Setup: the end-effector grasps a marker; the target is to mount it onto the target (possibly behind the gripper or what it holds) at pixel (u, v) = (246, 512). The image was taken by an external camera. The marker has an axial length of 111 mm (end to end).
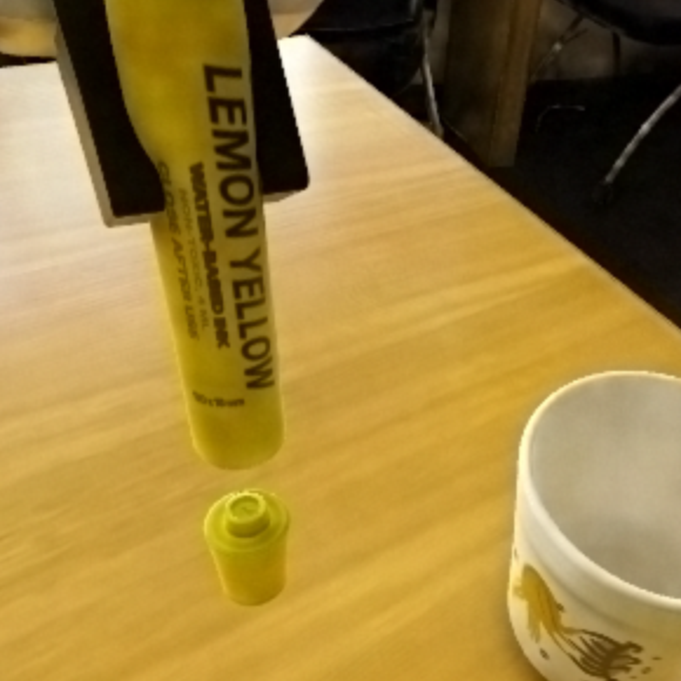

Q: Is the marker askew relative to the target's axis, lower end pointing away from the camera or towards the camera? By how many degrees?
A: 0°

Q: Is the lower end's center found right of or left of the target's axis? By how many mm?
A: 0.9 mm right

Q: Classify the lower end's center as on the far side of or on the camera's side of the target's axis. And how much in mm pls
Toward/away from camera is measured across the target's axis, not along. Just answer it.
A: 3.2 mm to the far side

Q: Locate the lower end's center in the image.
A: (241, 438)

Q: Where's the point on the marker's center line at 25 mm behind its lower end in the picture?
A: (228, 350)

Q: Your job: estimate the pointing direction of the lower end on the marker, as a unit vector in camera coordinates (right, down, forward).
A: [-0.15, 0.72, 0.68]

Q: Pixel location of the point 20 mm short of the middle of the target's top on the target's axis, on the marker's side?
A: (238, 454)

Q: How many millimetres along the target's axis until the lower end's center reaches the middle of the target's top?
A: 21.1 mm

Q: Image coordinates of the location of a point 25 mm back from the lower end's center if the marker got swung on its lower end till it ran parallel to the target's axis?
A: (229, 350)

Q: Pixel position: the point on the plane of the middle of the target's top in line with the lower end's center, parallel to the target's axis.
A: (248, 500)

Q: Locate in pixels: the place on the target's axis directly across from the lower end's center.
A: (237, 451)

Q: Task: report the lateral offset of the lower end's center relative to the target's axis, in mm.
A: 3.3
